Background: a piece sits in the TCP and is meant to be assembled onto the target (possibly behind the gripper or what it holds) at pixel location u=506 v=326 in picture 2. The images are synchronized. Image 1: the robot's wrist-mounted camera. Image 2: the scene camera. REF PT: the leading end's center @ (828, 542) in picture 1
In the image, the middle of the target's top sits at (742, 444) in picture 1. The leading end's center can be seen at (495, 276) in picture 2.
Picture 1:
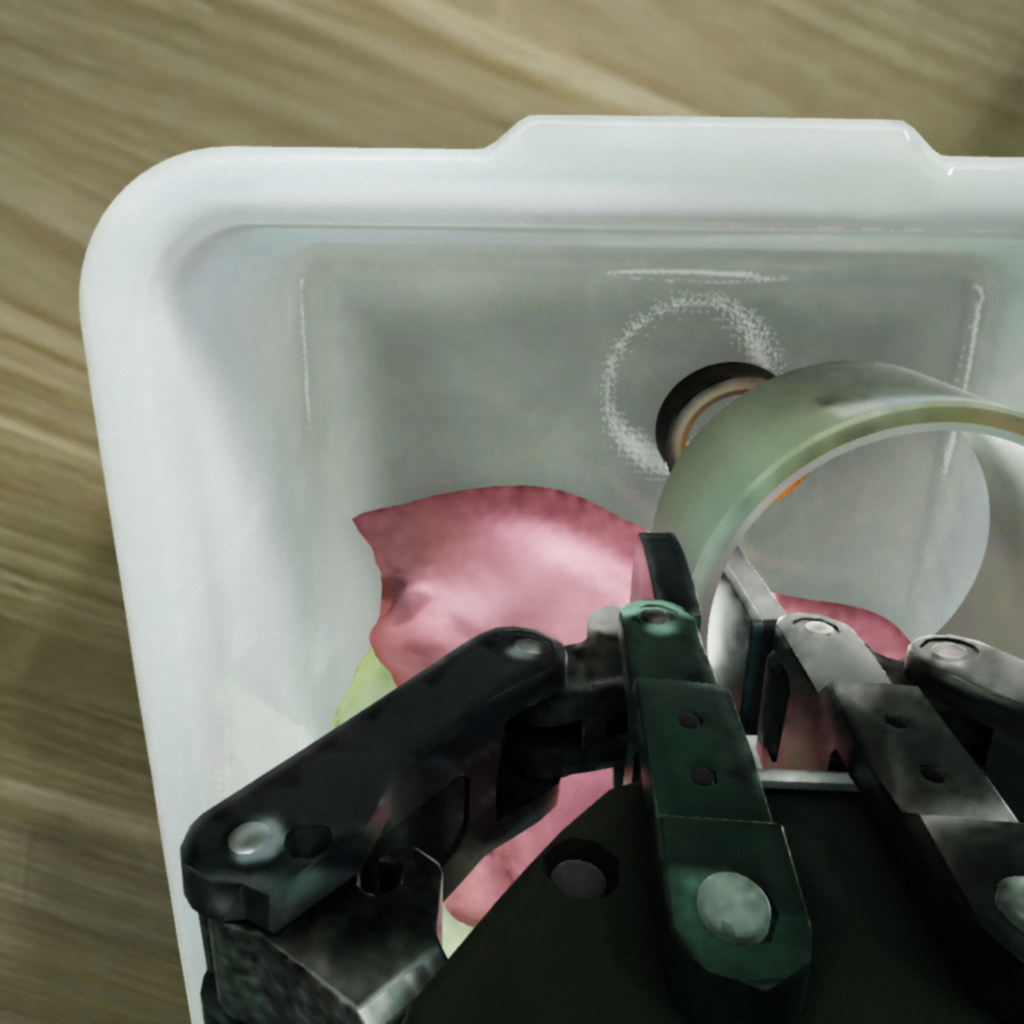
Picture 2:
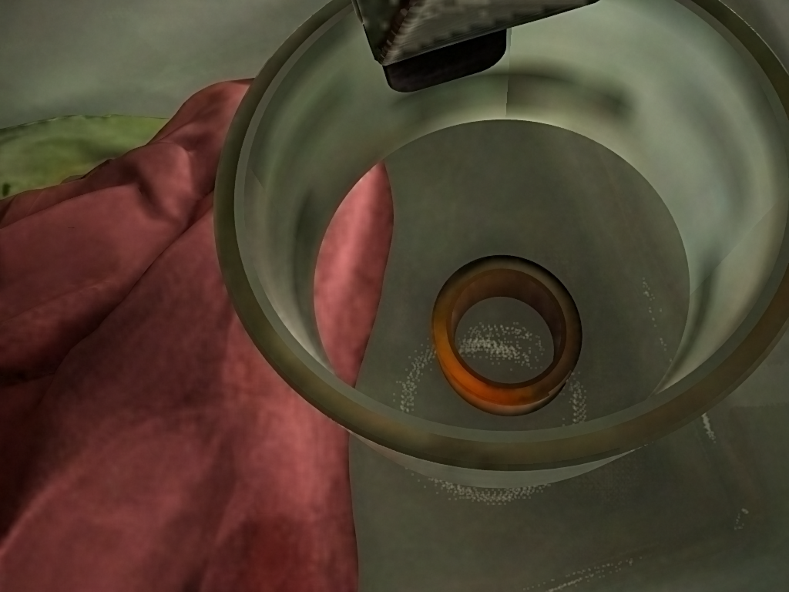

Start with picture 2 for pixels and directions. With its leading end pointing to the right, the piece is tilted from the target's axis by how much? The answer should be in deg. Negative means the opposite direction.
-1
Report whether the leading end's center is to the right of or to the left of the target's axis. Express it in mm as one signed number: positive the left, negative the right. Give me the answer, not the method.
4.5
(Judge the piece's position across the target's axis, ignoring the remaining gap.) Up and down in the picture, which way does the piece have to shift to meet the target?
Up
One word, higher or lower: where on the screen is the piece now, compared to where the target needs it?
lower
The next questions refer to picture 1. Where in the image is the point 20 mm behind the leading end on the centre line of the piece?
(858, 576)
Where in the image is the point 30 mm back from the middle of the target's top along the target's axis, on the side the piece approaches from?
(768, 472)
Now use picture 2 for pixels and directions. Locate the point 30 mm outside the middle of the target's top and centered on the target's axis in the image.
(510, 295)
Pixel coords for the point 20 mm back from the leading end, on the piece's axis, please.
(498, 238)
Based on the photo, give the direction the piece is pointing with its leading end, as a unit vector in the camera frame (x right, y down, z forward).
[0.12, 0.32, 0.94]
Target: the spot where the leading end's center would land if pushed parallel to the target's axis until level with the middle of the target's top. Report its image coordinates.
(492, 350)
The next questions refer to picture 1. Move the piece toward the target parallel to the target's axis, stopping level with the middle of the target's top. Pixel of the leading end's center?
(758, 464)
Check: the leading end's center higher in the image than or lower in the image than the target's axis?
lower
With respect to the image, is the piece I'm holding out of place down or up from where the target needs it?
down
